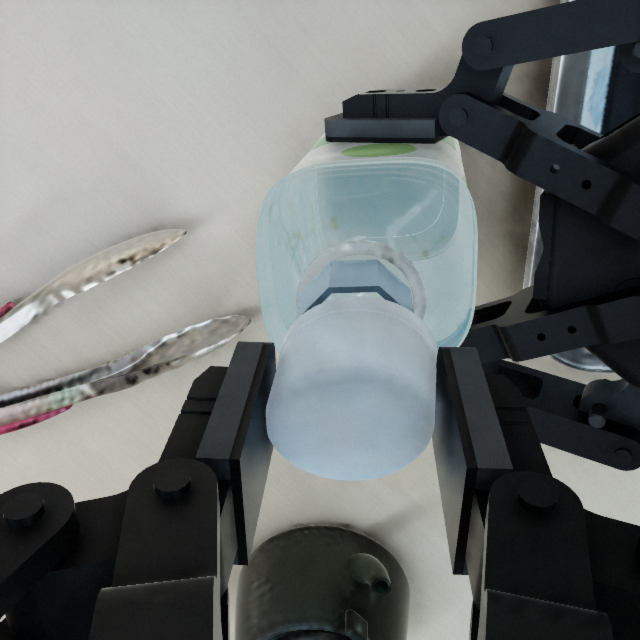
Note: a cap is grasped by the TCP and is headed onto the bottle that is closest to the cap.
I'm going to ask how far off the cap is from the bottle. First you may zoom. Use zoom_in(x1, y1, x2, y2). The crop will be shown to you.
zoom_in(250, 250, 470, 470)
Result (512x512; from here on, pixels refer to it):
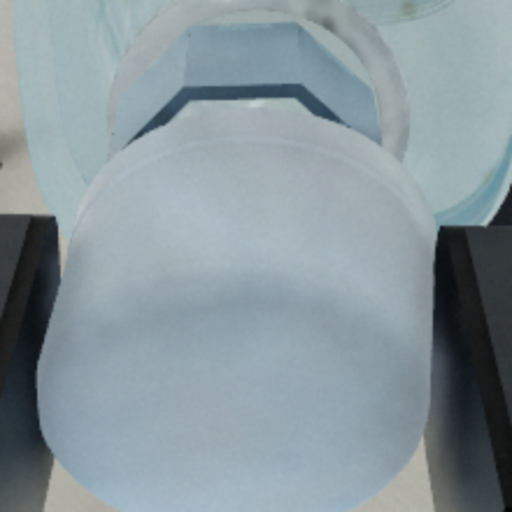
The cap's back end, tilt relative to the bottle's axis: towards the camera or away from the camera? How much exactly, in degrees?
15° away
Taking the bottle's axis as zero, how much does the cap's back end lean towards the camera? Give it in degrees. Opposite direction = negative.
-15
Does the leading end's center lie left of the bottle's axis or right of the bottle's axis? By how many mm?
0.6 mm right
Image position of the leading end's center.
(253,248)
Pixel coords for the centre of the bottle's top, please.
(247,212)
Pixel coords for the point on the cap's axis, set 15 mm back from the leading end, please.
(251,374)
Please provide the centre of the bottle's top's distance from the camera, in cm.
14.4 cm
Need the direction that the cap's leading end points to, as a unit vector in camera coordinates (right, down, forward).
[0.06, -0.64, 0.77]
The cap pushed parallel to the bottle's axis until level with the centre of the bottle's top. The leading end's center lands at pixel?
(253,209)
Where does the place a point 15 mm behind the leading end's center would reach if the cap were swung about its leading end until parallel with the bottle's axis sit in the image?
(253,335)
